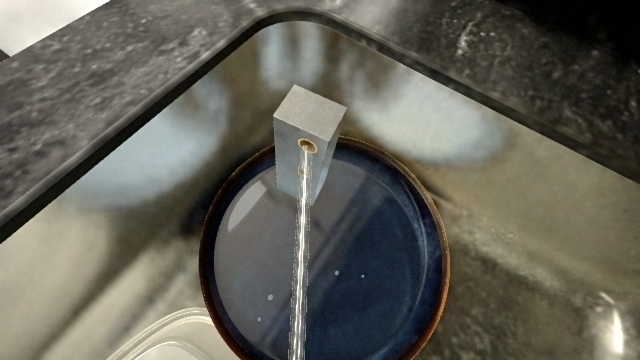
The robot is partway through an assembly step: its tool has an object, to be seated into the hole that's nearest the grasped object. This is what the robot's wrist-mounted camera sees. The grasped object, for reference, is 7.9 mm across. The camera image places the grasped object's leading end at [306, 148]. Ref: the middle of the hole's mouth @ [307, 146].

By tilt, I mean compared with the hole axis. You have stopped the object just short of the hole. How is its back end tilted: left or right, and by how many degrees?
Right, 23°
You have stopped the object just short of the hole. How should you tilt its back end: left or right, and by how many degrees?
Left, 23°
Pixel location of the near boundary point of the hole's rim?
[309, 142]
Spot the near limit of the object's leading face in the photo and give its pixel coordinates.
[308, 144]
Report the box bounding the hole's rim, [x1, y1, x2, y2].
[299, 139, 315, 152]
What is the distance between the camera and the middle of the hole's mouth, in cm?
18.8 cm
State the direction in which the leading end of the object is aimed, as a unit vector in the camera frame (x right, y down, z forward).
[0.02, -0.90, 0.44]
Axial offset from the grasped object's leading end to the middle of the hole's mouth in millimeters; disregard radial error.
1.9 mm
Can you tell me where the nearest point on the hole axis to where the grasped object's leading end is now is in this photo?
[306, 148]
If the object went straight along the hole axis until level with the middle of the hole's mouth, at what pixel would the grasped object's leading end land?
[307, 145]
